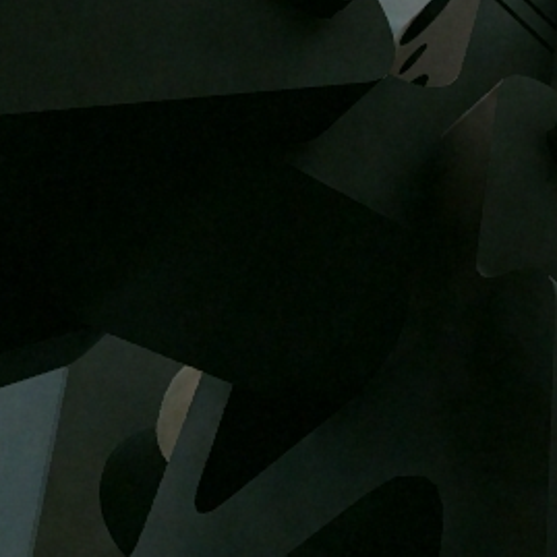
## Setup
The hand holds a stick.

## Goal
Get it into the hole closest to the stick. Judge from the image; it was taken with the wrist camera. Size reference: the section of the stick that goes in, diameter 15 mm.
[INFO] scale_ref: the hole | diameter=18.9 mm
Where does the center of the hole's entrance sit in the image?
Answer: (176, 504)

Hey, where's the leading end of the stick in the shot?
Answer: (196, 439)

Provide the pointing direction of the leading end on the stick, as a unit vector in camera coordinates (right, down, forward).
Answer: [-0.70, 0.54, 0.47]

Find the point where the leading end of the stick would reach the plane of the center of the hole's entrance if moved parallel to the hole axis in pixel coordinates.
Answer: (171, 459)

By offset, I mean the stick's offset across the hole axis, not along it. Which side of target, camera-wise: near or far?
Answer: Far.

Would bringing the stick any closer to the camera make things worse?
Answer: No

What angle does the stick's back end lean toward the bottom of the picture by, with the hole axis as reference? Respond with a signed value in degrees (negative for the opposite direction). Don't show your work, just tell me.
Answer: 1
